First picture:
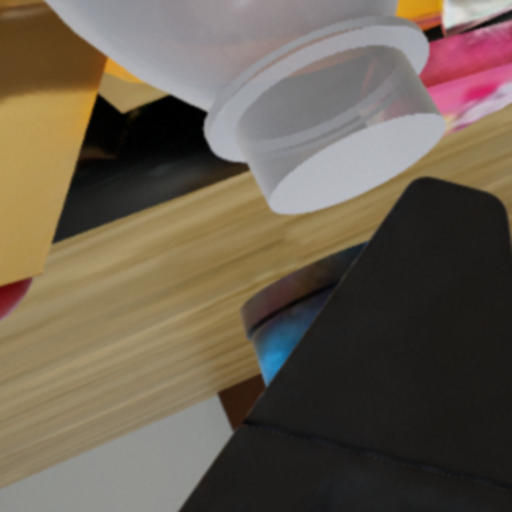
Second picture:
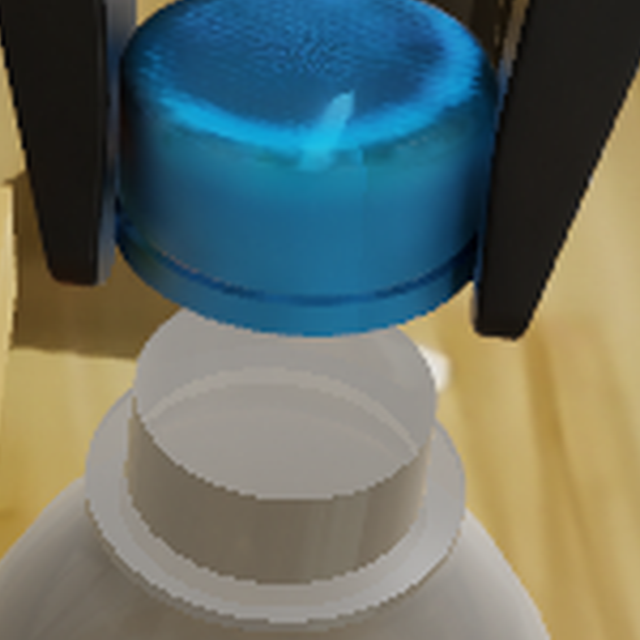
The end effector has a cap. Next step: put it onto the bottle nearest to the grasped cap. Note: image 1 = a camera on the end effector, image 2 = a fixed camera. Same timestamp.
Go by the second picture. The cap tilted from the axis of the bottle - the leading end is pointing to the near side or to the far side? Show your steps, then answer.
If it were straight, the cap would be seen about 50° from end-on
It's seen about 55° from end-on
Its tail end leans 55 - 50 = 5° to the far side, so its leading end points to the near side
Final answer: Near side
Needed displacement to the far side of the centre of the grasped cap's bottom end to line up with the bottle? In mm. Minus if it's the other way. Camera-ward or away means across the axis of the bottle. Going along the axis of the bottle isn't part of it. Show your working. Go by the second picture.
The second picture: leading end at (297, 220), bottle at (284, 386)
The first picture: leading end at (358, 274), bottle at (358, 167)
Let g be the gap along the axis, d the offset away from the second picture's camera, and s the offset to the right in the second picture
s ≈ 0.3 mm
In the second picture it looks 14.0 mm out along the axis: 0.72 g + 0.7 d = 14.0
In the first picture it looks 12.3 mm out along the axis: 0.96 g - 0.08 d - 0.28 s = 12.3
Solving: g = 13.4 mm, d = 6.2 mm
Final answer: -6.2
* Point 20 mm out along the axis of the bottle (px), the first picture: (424, 301)
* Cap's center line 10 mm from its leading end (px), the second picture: (301, 121)
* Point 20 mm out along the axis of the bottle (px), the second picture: (293, 207)
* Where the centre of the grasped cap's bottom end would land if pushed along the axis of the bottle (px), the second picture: (291, 336)
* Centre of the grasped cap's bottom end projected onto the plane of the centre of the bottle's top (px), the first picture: (315, 183)
